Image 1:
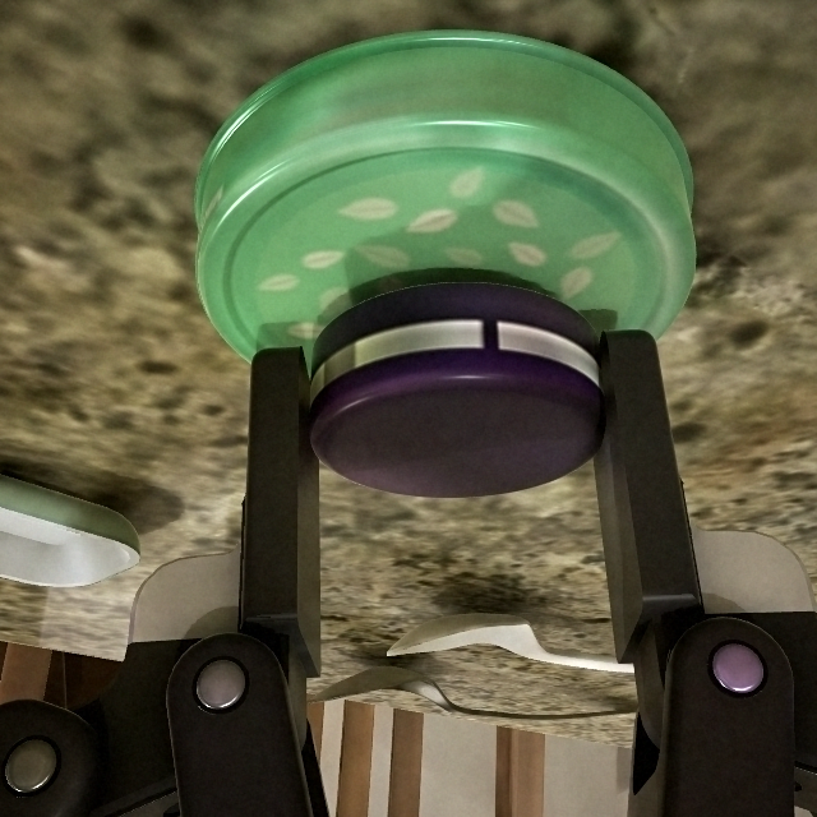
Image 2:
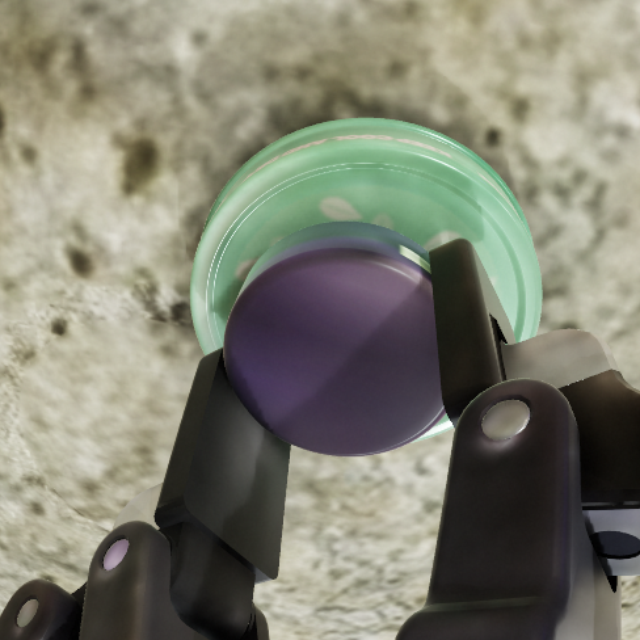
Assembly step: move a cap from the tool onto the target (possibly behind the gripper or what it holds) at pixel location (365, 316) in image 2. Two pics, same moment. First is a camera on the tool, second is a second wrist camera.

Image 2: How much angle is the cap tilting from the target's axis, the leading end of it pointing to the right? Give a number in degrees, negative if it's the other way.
2

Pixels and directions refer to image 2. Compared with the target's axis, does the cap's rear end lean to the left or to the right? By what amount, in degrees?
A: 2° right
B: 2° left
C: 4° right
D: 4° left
B

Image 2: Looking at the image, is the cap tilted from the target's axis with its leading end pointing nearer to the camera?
no

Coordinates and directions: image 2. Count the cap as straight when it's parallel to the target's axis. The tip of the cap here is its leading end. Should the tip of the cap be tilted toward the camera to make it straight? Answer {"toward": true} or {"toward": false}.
{"toward": true}

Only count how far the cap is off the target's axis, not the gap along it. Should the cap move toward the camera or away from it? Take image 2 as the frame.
away

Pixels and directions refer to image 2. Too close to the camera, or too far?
Too close.
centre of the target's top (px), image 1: (444, 300)
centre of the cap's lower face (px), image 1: (454, 358)
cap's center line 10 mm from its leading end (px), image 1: (457, 424)
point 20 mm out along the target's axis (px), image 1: (447, 427)
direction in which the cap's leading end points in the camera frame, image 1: [-0.01, -0.90, 0.43]
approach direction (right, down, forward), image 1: [0.00, -0.88, 0.48]
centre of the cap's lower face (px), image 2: (348, 325)
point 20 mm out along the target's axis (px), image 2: (364, 380)
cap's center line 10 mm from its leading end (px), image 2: (344, 355)
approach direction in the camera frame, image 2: [0.01, -0.56, 0.83]
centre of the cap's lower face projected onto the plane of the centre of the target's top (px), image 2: (349, 304)
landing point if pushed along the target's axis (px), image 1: (453, 314)
